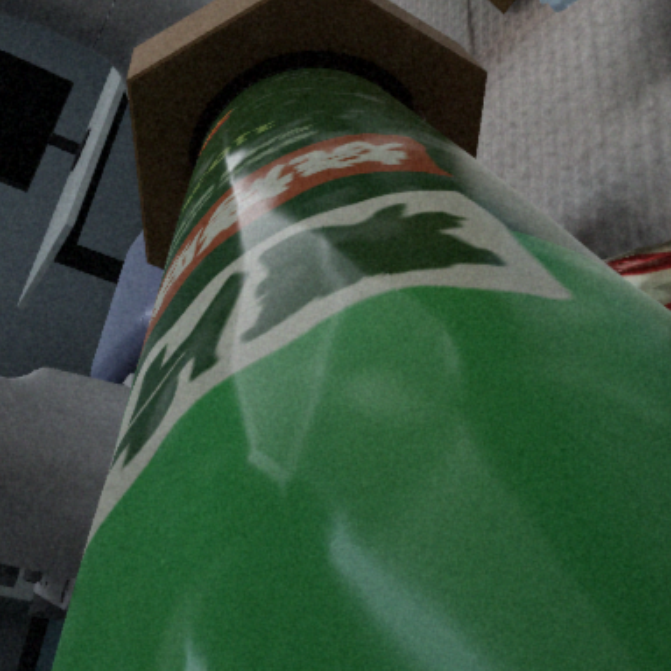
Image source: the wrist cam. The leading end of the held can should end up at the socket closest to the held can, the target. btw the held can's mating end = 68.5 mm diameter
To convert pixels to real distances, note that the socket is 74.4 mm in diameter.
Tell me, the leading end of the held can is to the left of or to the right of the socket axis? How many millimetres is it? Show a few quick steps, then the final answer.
Leading end at (314, 184), socket at (312, 171)
Gap along the axis ≈ 8.0 mm
Pushed straight in, it lands at (310, 172)
Its miss has a component of 2.1 px to the left
Scale that way ≈ 3.32 px/mm
Offset = 2.1 / 3.32 = 0.6 mm
Answer: 0.6 mm left

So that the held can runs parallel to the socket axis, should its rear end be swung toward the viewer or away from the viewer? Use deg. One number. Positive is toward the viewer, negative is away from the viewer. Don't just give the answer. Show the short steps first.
Leading end at (314, 184)
50 mm back along its center line: (330, 239)
If it were straight, that would be at (342, 280)
The difference has a component of 39.9 px toward the viewer
At about 3.56 px/mm, that's 39.9 / 3.56 = 11.2 mm
Its rear end leans asin(11.2 / 50) = 13° that way, so its leading end points away from the viewer
Answer: -13

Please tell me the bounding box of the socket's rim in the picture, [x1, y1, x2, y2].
[186, 50, 431, 274]
